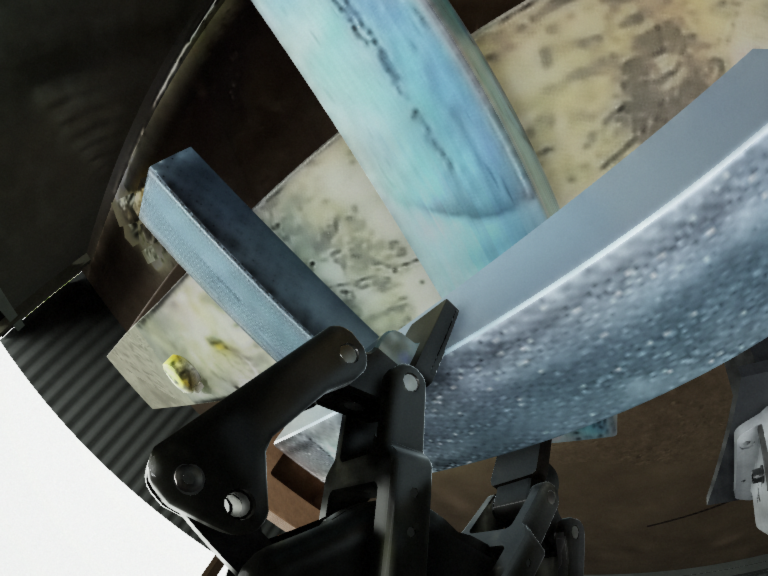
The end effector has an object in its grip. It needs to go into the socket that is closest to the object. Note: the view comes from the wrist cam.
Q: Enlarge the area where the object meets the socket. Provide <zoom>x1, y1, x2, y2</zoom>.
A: <zoom>210, 116, 670, 576</zoom>
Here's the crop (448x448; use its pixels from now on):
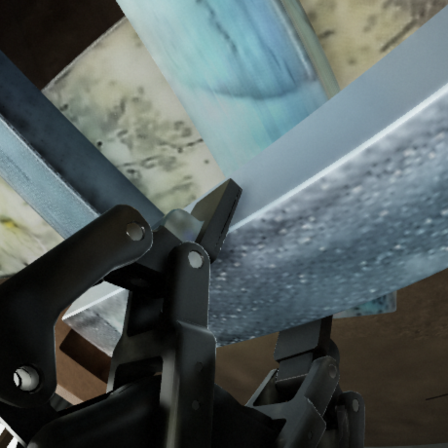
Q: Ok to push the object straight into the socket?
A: Not yet. Tilt the object's rear end 5 degrees toward the bottom of the picture and 3 degrees to the far side, pivoting on its leading end. Shift the object 18.9 mm toward the bottom of the picture and 5.4 mm to the far side. Then guide it straight in.
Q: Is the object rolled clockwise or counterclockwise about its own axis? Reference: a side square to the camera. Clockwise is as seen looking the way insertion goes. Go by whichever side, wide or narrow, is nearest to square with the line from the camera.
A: Counterclockwise
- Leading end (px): (110, 316)
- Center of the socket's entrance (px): (103, 342)
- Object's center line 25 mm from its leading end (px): (127, 309)
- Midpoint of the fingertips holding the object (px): (271, 238)
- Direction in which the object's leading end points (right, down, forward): [-0.56, 0.50, 0.66]
